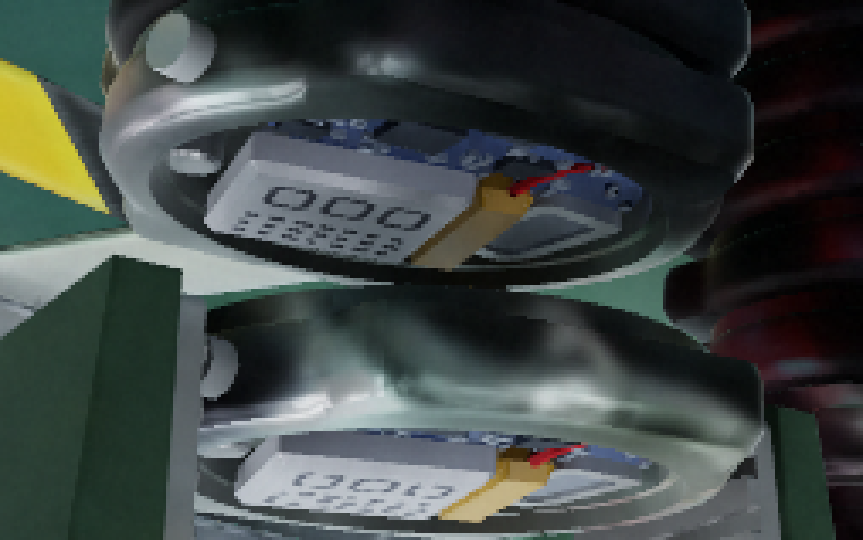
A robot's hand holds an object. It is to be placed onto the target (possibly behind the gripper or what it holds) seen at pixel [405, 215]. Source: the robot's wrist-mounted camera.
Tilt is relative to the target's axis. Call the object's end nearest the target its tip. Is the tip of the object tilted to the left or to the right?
The tip is tilted to the left.

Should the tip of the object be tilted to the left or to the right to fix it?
The tip should be tilted to the right.

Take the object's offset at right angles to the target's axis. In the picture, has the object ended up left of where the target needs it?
No

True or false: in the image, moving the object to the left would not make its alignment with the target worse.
True

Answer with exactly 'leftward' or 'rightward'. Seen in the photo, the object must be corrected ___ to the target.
leftward

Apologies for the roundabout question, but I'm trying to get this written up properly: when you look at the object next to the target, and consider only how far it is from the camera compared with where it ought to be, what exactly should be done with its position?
Move it closer to the camera

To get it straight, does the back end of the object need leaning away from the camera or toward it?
Away from the camera
